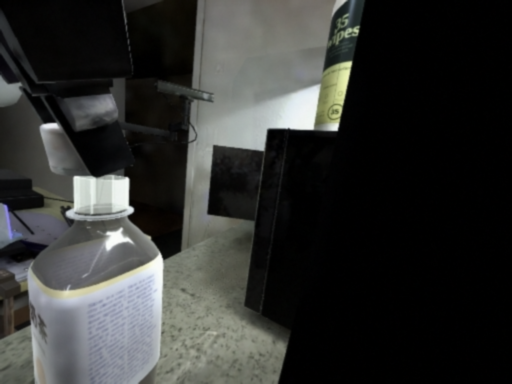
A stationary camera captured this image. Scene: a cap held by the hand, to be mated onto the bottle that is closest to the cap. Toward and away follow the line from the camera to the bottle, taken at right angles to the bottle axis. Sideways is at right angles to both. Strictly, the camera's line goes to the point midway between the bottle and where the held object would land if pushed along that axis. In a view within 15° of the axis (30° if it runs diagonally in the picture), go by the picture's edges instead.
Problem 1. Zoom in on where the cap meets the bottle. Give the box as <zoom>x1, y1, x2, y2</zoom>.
<zoom>0, 80, 160, 240</zoom>
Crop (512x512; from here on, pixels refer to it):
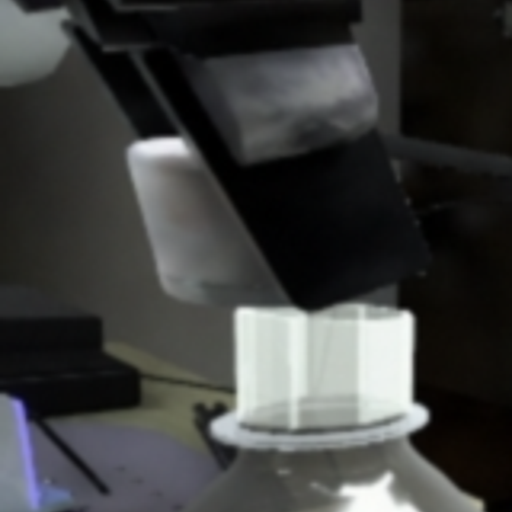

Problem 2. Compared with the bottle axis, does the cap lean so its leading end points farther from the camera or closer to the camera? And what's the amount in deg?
11° farther

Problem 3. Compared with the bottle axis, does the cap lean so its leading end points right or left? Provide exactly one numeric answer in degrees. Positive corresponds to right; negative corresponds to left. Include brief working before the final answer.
Leading end at (290, 280)
10 mm back along its center line: (280, 225)
If it were straight, that would be at (290, 224)
The difference has a component of 9.3 px left
At about 7.72 px/mm, that's 9.3 / 7.72 = 1.2 mm
Its upper end leans asin(1.2 / 10) = 7° that way, so its leading end points right
Answer: 7

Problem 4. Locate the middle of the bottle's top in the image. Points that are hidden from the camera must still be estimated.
(331, 311)

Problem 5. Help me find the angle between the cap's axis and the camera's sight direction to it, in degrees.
73

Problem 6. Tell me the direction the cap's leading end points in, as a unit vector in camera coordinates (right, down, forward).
[-0.16, 0.92, 0.37]

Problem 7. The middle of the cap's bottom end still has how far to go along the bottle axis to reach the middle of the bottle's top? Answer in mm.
5.0 mm

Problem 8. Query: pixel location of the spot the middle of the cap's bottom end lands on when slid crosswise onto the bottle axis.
(331, 284)

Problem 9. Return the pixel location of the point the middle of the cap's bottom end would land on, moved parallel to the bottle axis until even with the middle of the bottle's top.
(290, 308)
